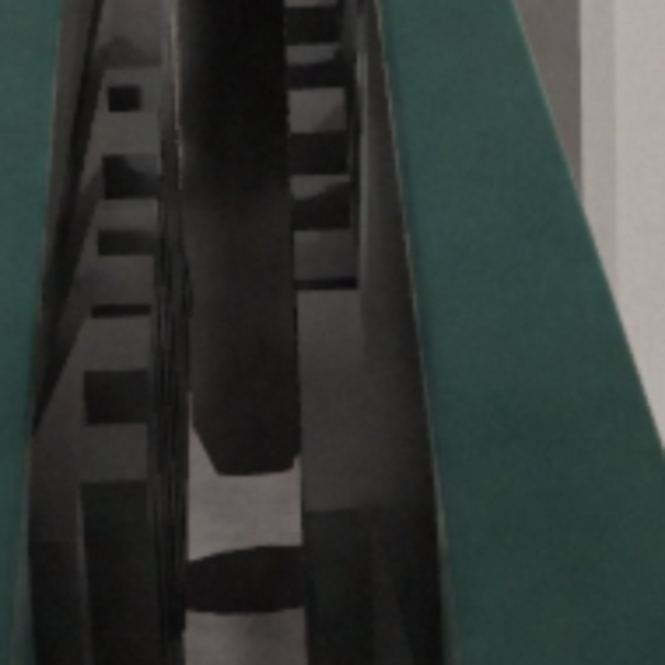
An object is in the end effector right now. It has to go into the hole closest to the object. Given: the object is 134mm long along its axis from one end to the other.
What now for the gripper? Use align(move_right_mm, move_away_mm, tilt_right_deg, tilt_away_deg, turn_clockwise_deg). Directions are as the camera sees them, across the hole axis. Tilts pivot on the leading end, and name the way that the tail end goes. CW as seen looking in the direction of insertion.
align(0.2, -6.3, 0, 1, 0)

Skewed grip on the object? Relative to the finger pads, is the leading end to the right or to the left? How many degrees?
0.1° right

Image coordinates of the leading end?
(254, 471)

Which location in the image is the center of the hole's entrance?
(263, 578)

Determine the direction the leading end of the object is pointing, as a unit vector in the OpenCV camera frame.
[0.03, 0.96, 0.27]

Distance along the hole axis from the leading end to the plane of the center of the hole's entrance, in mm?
2.4 mm

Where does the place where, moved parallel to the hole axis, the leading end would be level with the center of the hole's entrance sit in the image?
(256, 513)

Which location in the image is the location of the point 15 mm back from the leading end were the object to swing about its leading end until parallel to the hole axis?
(240, 192)
